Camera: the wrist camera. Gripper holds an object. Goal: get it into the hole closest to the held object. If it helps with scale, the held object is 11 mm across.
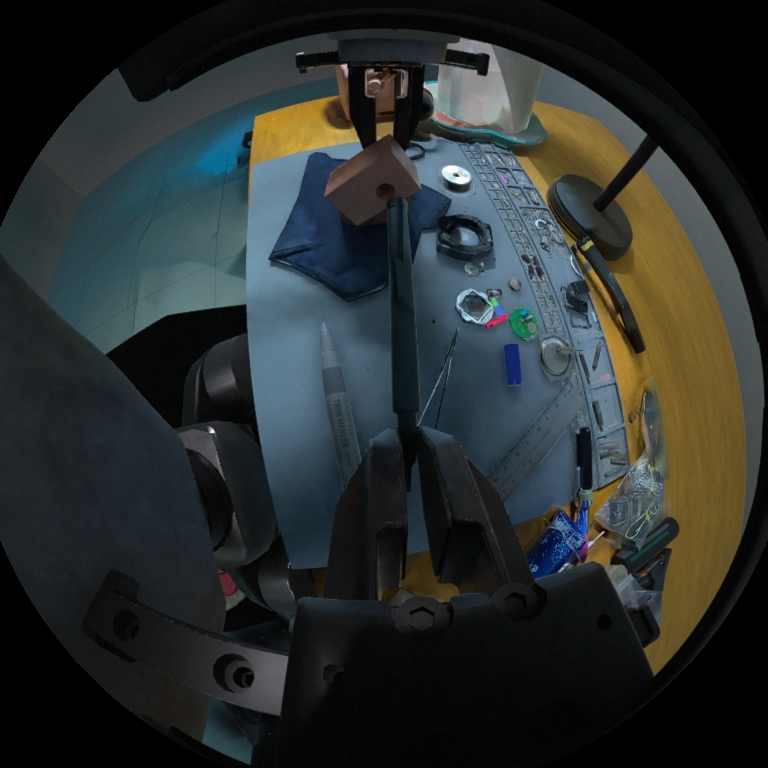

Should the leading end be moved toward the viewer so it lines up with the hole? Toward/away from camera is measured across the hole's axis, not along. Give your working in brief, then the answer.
Leading end at (396, 202), hole at (385, 191)
Gap along the axis ≈ 18.4 mm
Pushed straight in, it lands at (394, 186)
Its miss has a component of 4.5 px toward the viewer
Scale that way ≈ 1.42 px/mm
Offset = 4.5 / 1.42 = 3.2 mm
Answer: No

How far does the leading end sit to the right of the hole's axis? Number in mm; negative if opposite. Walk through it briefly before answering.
Leading end at (396, 202), hole at (385, 191)
Gap along the axis ≈ 18.4 mm
Pushed straight in, it lands at (394, 186)
Its miss has a component of 9.6 px to the right
Scale that way ≈ 1.77 px/mm
Offset = 9.6 / 1.77 = 5.4 mm
Answer: +5.4

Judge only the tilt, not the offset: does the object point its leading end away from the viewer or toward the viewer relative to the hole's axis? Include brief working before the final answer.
If it were straight, the object would be seen about 32° from end-on
It's seen about 40° from end-on
Its tail end leans 40 - 32 = 8° away from the viewer, so its leading end points toward the viewer
Answer: Toward
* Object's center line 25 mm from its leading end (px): (398, 235)
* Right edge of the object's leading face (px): (407, 202)
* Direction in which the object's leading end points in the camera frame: [-0.02, -0.97, 0.23]
